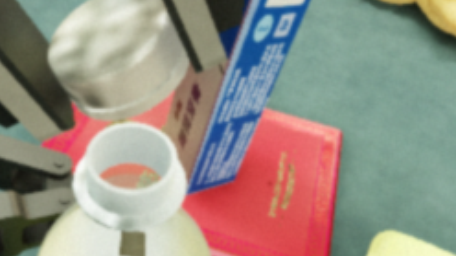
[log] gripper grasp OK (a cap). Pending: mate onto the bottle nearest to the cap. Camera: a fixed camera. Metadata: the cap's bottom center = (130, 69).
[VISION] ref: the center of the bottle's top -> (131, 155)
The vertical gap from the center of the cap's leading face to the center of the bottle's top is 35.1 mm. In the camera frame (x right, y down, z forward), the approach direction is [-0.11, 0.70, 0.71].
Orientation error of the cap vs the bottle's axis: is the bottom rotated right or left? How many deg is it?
right, 26 degrees
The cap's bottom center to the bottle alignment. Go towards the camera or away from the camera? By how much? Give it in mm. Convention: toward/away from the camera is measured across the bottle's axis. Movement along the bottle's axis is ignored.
away, 4.7 mm
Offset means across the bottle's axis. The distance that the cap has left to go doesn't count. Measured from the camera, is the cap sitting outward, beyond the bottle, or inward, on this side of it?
Inward
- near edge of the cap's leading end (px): (128, 119)
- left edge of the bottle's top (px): (84, 152)
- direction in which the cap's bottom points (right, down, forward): [0.34, 0.61, 0.71]
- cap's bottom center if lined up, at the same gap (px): (139, 56)
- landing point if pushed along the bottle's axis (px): (124, 169)
